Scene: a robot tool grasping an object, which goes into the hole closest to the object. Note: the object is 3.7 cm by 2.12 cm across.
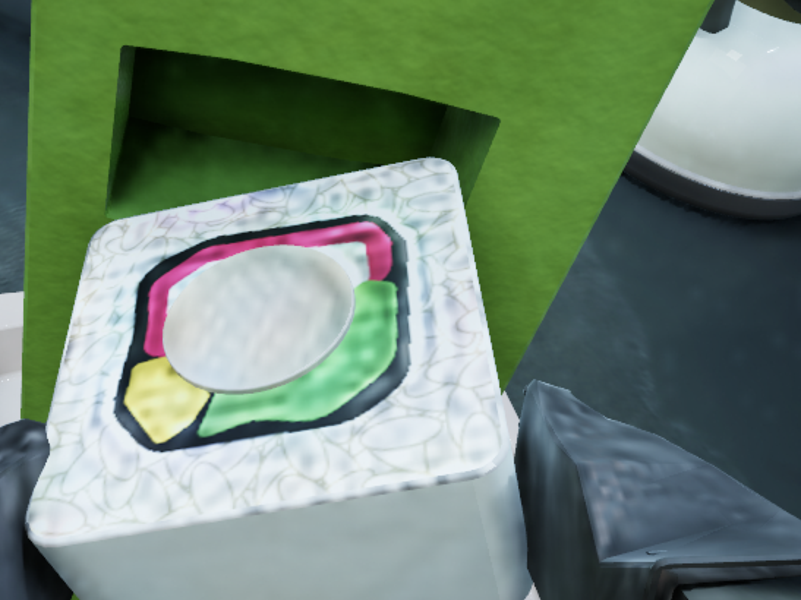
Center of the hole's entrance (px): x=296, y=169
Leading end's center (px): x=293, y=259
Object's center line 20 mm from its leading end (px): x=293, y=406
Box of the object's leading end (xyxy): [96, 151, 474, 351]
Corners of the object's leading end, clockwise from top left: x=96, y=221, x=447, y=151, x=474, y=294, x=163, y=351
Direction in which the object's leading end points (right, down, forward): [-0.04, -0.68, 0.73]
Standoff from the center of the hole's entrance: 9.7 mm
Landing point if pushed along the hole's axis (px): x=294, y=202
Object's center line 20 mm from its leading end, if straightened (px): x=291, y=407
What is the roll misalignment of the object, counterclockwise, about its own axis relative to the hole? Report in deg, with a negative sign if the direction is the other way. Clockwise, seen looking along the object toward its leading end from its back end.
26
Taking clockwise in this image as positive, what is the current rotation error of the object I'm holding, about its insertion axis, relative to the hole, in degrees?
-26°
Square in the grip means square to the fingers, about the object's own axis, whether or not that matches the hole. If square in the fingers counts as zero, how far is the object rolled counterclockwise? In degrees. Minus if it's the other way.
11
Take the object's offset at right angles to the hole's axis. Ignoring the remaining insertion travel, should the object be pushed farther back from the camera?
No.
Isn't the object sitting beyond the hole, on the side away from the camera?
Yes
